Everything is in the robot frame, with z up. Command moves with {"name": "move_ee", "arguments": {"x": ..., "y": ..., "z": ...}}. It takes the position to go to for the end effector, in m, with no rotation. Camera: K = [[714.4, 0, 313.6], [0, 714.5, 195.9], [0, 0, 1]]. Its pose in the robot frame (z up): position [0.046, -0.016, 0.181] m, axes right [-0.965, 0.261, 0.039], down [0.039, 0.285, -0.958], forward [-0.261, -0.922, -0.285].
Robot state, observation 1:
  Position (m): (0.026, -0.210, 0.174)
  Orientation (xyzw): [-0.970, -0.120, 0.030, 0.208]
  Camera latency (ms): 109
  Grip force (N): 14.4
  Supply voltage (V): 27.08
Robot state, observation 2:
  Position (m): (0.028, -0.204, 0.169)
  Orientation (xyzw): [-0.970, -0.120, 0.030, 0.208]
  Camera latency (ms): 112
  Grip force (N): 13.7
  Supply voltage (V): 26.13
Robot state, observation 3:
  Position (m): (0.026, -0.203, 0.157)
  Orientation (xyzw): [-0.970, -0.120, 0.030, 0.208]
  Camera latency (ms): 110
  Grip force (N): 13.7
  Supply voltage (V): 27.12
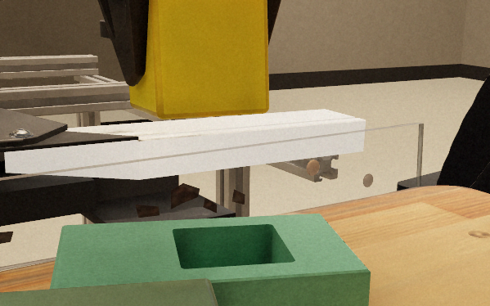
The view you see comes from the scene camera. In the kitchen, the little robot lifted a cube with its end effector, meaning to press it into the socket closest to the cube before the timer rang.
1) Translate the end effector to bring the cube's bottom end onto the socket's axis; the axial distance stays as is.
{"name": "move_ee", "arguments": {"x": 0.016, "y": -0.208, "z": 0.157}}

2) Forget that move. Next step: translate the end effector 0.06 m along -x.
{"name": "move_ee", "arguments": {"x": -0.034, "y": -0.203, "z": 0.157}}

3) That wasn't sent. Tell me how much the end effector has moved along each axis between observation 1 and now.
(0.000, 0.007, -0.017)
